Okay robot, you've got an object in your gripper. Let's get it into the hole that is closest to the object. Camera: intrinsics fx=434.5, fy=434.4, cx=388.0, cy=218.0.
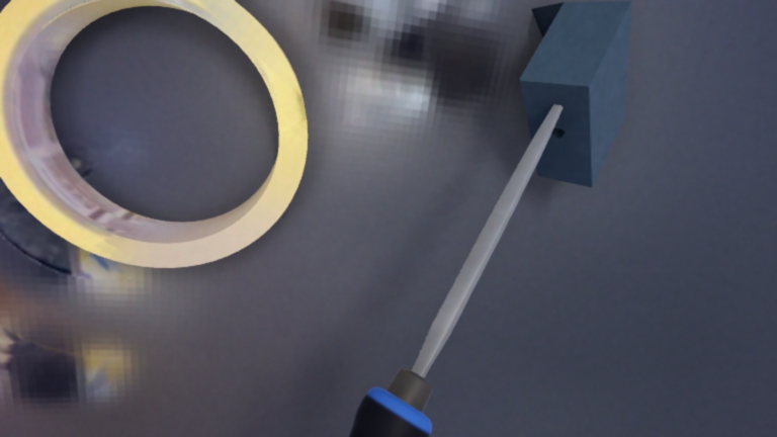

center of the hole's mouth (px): [557, 133]
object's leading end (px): [557, 107]
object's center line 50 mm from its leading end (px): [490, 235]
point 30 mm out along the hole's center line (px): [523, 199]
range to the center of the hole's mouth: 17.0 cm
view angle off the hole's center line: 52°
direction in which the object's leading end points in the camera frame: [0.50, -0.80, 0.32]
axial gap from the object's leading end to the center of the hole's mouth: 4.9 mm
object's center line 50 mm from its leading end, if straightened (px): [490, 235]
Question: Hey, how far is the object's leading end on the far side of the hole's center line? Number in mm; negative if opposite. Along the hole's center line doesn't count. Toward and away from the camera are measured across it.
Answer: -17.9
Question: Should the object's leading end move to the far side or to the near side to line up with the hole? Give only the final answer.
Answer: far side
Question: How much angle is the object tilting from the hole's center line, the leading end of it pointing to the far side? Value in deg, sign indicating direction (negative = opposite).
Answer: 0
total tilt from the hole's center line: 0°
